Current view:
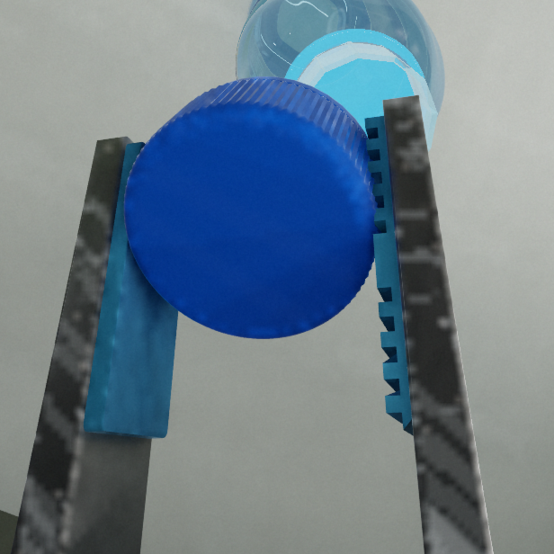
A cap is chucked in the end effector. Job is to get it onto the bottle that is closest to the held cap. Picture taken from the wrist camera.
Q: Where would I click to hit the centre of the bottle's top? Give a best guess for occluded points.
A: (365, 124)
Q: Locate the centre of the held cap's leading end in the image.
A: (271, 181)
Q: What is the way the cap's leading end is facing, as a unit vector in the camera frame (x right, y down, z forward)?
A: [0.16, -0.31, 0.94]
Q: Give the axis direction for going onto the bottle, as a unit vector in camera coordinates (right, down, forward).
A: [-0.06, -0.29, 0.95]
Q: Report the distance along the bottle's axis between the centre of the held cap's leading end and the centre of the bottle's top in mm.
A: 36.4 mm
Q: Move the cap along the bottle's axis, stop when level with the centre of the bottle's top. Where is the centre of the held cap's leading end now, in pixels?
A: (269, 125)
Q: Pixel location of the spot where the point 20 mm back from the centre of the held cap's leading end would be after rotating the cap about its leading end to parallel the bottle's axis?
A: (273, 230)
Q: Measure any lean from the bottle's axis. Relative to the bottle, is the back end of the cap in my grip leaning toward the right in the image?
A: No
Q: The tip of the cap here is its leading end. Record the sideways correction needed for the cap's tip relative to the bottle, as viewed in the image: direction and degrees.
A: Left, 12°
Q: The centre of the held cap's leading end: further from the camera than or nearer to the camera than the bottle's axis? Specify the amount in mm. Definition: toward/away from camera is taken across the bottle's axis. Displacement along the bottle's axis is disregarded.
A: Nearer, 6.8 mm
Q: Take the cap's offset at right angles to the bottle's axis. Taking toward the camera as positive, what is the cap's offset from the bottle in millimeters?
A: 6.8 mm
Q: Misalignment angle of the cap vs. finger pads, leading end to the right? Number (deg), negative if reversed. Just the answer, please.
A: 0
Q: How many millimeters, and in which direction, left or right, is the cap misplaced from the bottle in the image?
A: 22.7 mm, left
